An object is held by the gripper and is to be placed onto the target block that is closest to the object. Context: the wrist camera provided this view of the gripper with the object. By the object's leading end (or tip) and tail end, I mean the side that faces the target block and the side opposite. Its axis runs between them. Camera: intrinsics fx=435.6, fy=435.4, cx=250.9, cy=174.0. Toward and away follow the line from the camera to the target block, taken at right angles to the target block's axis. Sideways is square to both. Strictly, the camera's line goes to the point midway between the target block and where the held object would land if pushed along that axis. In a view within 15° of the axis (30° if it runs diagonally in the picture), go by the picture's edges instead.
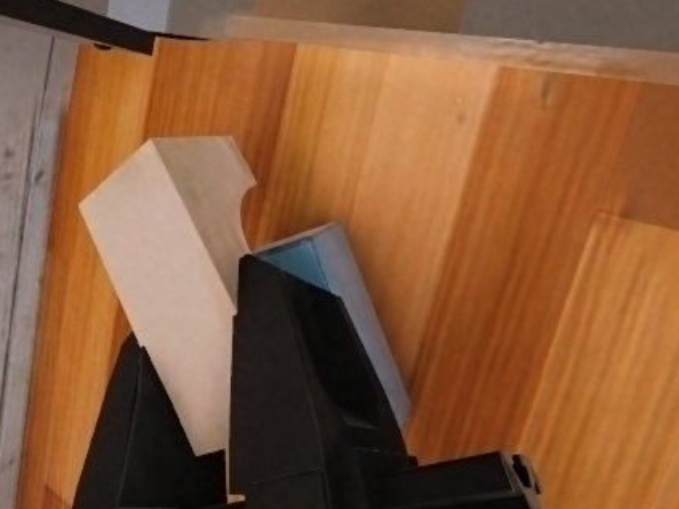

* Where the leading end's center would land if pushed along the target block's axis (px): (265, 253)
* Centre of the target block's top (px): (303, 355)
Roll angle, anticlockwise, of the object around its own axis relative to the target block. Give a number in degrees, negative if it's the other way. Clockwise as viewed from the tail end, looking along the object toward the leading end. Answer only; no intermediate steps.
10
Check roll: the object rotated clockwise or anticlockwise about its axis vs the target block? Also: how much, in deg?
10 degrees anticlockwise
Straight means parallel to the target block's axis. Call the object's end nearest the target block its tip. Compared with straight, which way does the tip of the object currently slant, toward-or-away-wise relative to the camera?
Toward the camera
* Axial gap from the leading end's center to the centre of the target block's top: 11.0 mm
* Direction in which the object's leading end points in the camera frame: [0.54, -0.09, 0.84]
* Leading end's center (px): (246, 262)
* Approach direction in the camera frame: [0.46, -0.06, 0.88]
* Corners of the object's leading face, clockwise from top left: (163, 189), (231, 134), (352, 356), (261, 388)
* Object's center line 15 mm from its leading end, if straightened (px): (216, 278)
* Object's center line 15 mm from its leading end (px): (211, 279)
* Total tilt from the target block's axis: 5 degrees
